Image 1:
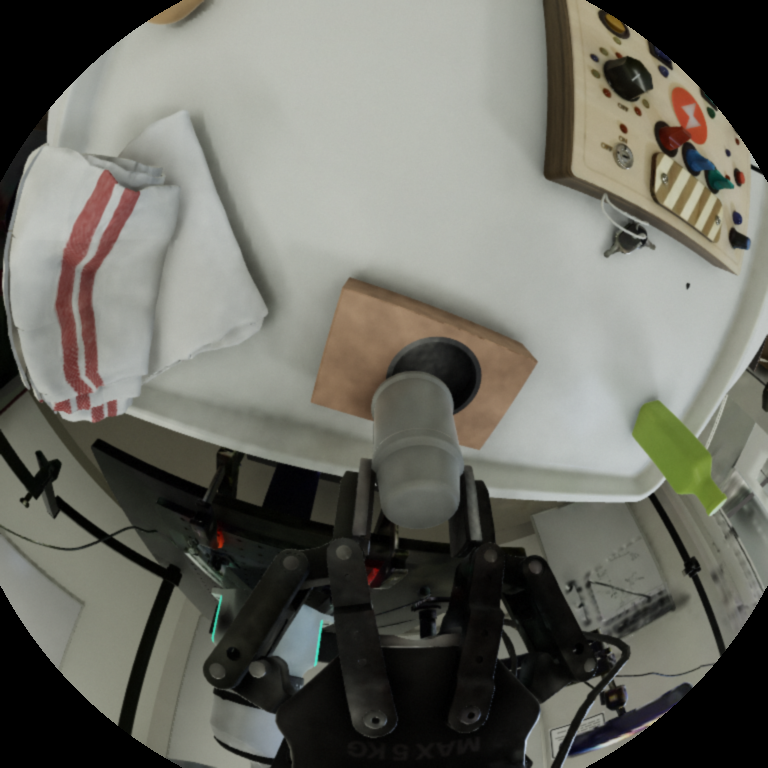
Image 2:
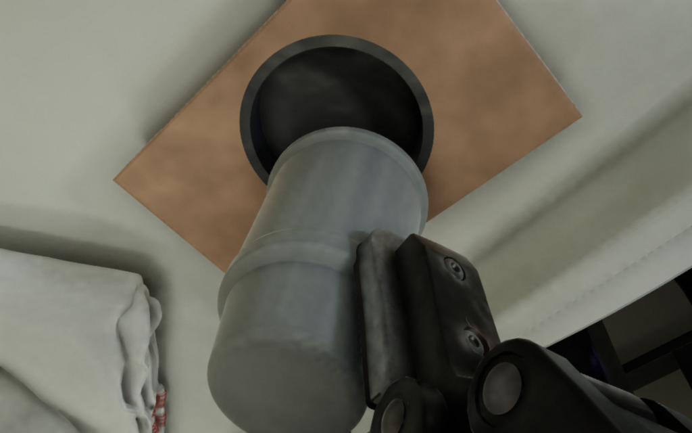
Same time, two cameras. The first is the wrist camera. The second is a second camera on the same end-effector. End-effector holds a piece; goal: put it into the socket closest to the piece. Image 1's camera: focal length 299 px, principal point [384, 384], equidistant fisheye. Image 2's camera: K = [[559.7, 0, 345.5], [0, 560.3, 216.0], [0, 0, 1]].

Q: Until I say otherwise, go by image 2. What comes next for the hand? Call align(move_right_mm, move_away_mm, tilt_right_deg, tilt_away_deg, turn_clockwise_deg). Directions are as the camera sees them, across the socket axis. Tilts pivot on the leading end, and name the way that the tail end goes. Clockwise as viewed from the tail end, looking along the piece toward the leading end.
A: align(-7.3, -15.1, 4, 1, 0)
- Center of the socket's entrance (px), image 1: [434, 381]
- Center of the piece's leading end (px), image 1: [412, 407]
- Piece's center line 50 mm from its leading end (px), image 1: [418, 470]
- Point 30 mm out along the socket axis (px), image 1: [441, 414]
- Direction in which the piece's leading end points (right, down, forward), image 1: [0.03, -0.47, 0.88]
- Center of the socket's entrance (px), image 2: [335, 134]
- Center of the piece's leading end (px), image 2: [347, 200]
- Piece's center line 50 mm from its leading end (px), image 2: [310, 318]
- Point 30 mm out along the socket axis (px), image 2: [321, 185]
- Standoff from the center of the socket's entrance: 9 mm
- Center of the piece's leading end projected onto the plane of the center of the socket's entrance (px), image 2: [350, 185]
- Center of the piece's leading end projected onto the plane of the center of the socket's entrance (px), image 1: [411, 397]
